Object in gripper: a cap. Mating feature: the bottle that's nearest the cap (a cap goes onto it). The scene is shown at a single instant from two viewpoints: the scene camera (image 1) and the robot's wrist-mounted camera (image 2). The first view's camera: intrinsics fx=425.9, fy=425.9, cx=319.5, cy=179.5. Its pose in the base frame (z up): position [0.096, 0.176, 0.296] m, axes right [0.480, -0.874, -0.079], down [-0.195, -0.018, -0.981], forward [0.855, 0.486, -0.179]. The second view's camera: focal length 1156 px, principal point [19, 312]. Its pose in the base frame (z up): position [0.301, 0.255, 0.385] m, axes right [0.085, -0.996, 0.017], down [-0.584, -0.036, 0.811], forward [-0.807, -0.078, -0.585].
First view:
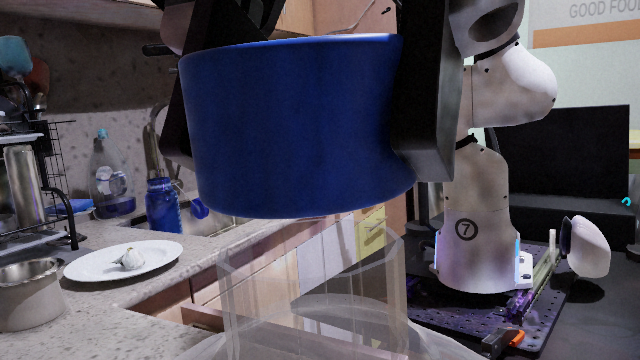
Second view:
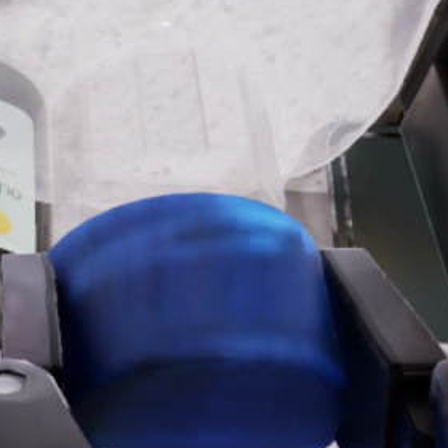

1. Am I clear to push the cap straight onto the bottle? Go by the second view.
No. Tilt the cap's back end 3.3° toward the viewer, pivoting on its leading end. Move the cap 2 mm away from the viewer. Then guide it straight on.
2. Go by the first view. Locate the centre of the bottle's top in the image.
[309, 244]
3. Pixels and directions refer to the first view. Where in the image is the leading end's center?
[309, 186]
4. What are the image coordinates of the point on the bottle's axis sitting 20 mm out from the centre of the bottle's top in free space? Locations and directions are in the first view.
[300, 142]
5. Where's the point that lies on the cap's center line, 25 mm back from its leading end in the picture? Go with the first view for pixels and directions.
[295, 54]
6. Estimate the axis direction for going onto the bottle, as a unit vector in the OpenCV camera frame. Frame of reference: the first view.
[0.08, 0.98, 0.18]
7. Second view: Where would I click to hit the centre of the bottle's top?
[168, 229]
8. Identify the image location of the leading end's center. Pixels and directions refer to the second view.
[175, 275]
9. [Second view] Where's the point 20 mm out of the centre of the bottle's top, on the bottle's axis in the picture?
[181, 333]
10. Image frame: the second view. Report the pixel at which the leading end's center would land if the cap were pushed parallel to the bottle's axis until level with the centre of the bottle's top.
[168, 218]
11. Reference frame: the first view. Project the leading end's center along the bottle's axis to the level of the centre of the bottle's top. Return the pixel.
[313, 240]
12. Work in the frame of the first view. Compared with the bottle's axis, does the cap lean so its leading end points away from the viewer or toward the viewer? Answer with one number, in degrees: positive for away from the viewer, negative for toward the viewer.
+3.2
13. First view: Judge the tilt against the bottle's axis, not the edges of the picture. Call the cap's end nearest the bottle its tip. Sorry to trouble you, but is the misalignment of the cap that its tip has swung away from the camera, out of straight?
Yes
